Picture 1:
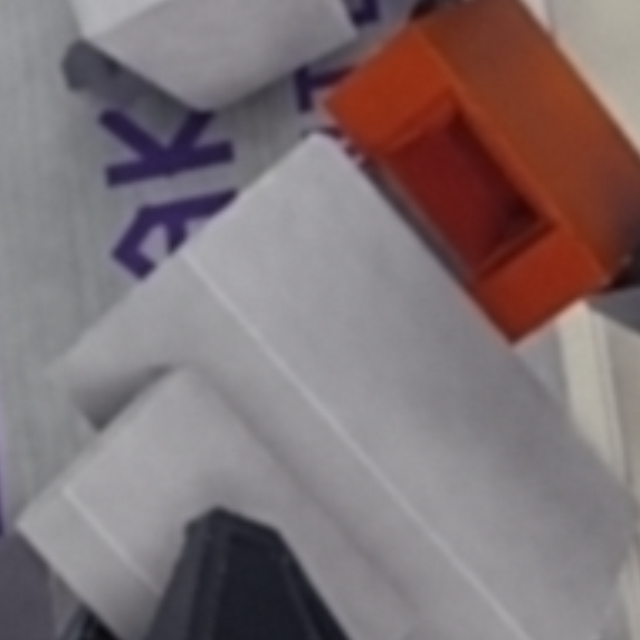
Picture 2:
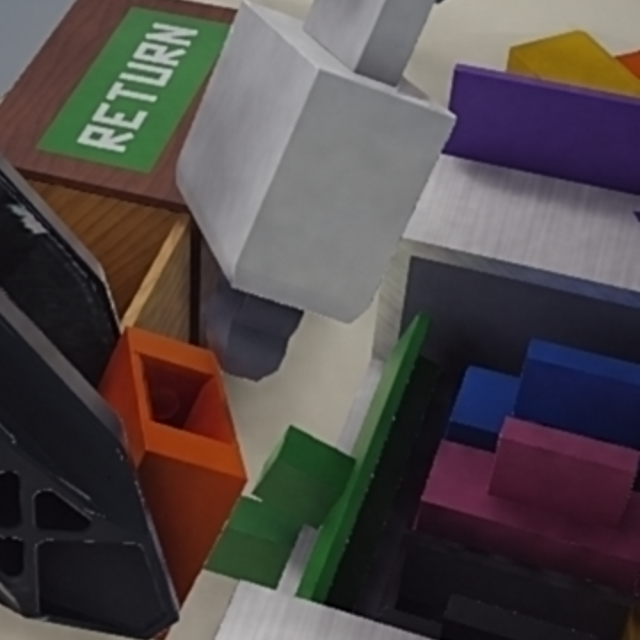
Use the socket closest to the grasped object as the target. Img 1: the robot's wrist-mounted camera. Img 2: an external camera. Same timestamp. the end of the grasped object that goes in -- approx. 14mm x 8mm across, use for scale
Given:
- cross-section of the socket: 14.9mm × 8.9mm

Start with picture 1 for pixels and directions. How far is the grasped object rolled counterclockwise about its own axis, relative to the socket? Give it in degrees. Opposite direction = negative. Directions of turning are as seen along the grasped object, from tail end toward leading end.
0
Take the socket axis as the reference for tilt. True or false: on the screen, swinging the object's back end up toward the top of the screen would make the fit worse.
False
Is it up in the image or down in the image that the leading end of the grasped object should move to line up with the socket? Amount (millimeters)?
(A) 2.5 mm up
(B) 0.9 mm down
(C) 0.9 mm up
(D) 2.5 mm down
A
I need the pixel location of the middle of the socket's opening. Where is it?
[461, 187]
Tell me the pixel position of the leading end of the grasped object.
[405, 230]
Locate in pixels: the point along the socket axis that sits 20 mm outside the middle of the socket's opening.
[377, 253]
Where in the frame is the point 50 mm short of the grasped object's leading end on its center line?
[170, 512]
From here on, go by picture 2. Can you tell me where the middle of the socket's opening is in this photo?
[182, 398]
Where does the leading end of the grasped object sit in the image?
[231, 361]
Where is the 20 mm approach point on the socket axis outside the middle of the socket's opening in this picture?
[245, 271]
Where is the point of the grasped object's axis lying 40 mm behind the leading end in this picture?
[355, 75]
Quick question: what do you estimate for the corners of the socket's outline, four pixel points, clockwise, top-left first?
[141, 357], [209, 379], [226, 442], [153, 419]
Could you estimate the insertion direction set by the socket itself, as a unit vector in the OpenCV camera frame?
[-0.37, 0.82, 0.43]
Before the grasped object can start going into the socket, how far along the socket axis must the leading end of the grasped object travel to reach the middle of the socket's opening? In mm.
7.4 mm
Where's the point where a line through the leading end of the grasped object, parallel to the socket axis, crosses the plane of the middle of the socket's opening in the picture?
[208, 406]
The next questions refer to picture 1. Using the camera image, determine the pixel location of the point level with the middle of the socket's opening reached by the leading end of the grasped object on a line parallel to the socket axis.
[434, 207]
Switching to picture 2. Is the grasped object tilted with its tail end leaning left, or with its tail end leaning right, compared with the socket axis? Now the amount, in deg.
left, 3°
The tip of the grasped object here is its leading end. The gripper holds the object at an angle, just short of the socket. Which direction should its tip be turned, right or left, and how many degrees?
Left, 3 degrees
